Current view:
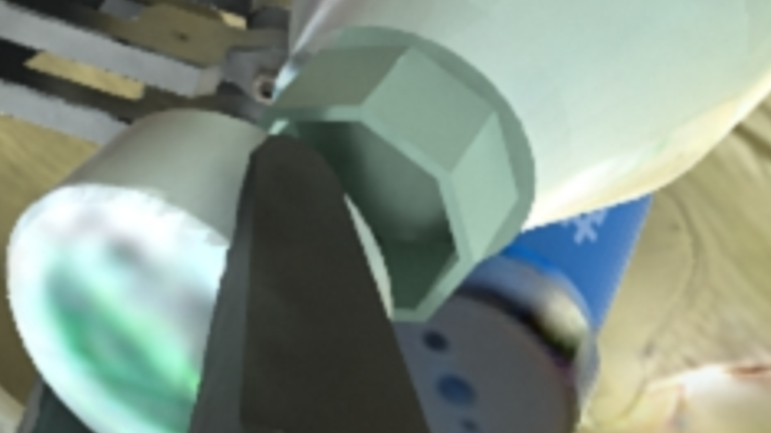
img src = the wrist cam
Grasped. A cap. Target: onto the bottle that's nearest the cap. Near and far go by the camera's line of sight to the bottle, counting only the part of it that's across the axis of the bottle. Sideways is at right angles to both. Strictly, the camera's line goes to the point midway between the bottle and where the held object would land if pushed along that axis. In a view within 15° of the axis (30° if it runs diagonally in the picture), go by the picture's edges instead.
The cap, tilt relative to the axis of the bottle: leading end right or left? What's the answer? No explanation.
right
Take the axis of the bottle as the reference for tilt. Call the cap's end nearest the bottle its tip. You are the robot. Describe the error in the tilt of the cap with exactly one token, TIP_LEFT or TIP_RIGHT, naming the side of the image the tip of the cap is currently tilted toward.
TIP_RIGHT
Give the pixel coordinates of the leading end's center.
(239, 254)
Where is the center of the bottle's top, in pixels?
(346, 217)
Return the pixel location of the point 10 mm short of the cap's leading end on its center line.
(179, 319)
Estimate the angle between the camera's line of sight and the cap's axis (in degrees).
47.2°
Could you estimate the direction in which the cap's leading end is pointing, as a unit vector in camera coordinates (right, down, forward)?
[0.48, -0.48, 0.73]
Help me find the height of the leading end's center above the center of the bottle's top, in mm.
9.5 mm
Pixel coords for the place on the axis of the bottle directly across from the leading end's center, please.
(301, 278)
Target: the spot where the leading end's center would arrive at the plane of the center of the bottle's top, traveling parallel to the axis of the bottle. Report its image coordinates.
(287, 196)
